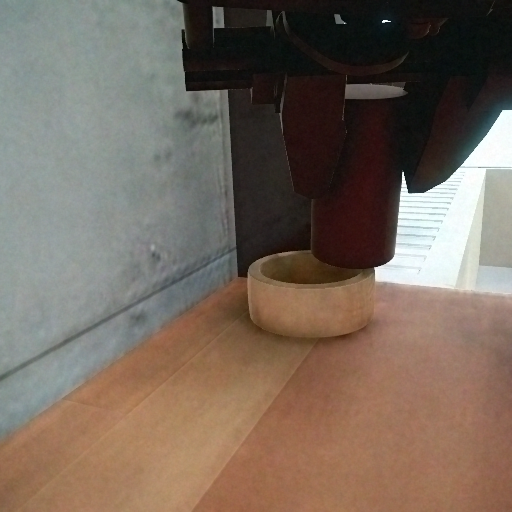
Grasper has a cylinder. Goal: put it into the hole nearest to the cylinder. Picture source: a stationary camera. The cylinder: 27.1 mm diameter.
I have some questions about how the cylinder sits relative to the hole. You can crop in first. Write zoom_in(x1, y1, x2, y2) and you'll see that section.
zoom_in(190, 20, 500, 330)
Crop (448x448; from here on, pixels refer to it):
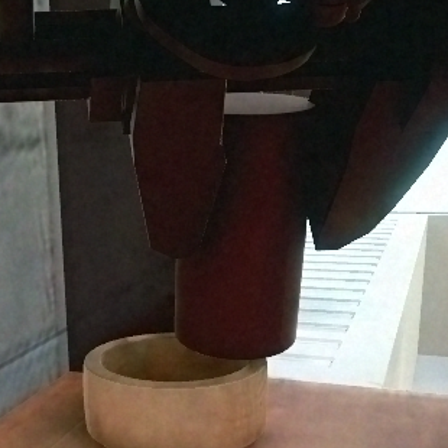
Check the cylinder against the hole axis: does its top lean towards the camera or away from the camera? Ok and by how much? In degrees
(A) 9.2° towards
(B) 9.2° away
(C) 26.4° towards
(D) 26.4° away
A
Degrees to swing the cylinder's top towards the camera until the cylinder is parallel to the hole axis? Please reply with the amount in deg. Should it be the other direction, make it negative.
-9.2
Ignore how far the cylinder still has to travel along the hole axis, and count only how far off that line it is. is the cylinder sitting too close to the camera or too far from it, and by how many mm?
too far from the camera, 6.1 mm
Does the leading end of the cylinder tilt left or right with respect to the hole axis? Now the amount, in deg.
Left, 2.0°
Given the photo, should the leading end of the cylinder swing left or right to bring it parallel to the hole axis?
Right
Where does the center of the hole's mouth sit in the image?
(174,356)
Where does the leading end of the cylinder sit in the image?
(234,333)
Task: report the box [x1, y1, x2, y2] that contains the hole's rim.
[100, 336, 248, 381]
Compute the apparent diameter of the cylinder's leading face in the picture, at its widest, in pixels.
121 px
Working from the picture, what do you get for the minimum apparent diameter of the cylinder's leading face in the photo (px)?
51 px
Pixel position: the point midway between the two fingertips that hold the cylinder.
(239,208)
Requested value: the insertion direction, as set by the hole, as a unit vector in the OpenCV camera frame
[0.04, 0.96, 0.28]
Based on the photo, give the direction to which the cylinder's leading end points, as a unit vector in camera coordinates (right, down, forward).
[0.03, 0.90, 0.43]
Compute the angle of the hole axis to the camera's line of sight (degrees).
72.5°
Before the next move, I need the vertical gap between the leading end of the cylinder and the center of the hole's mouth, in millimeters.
3.5 mm
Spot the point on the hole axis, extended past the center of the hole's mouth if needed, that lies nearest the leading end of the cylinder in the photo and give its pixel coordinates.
(174,341)
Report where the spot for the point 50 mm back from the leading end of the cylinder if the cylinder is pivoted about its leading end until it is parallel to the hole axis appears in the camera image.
(236,103)
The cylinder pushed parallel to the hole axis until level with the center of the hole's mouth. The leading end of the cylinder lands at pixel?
(234,348)
